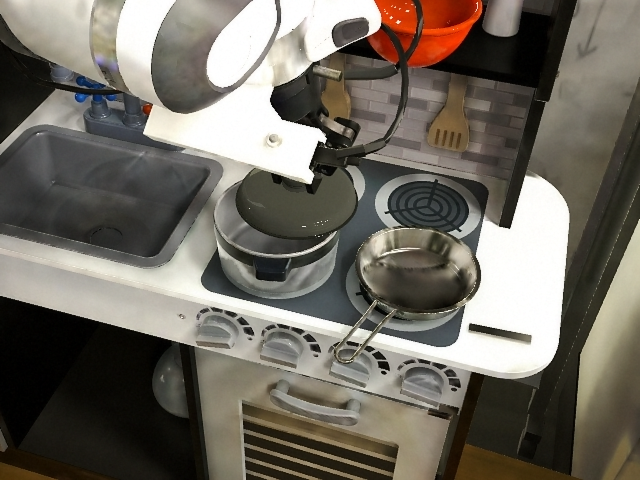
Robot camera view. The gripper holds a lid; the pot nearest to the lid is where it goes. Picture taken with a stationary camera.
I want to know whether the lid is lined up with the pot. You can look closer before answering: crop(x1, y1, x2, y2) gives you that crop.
crop(160, 60, 410, 310)
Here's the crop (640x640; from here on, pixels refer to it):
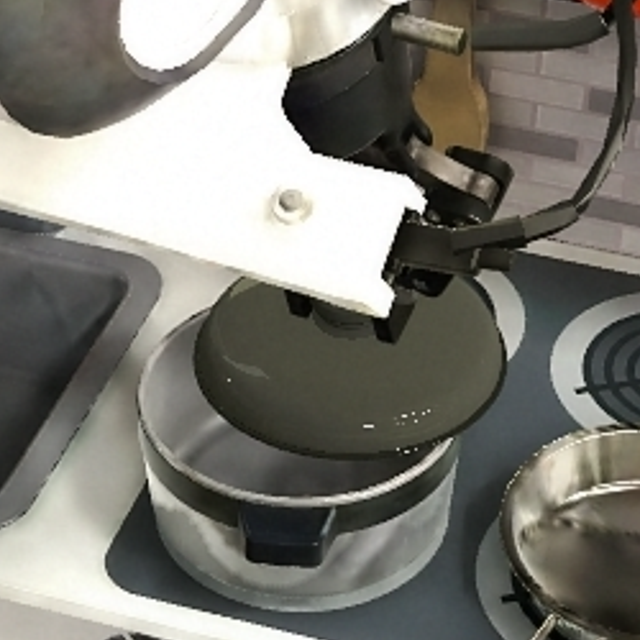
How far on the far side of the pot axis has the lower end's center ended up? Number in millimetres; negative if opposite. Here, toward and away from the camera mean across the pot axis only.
16
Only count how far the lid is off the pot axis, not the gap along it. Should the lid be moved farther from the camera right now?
No
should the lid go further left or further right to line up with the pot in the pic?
further left
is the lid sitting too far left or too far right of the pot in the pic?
too far right
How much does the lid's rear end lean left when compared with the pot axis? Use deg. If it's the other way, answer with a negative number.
0
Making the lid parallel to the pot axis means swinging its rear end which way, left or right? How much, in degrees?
0 degrees
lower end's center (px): (350, 358)
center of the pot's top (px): (301, 388)
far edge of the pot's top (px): (304, 286)
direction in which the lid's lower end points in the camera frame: [-0.03, 0.74, 0.67]
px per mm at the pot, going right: 2.6
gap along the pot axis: 2 mm
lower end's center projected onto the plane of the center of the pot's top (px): (350, 362)
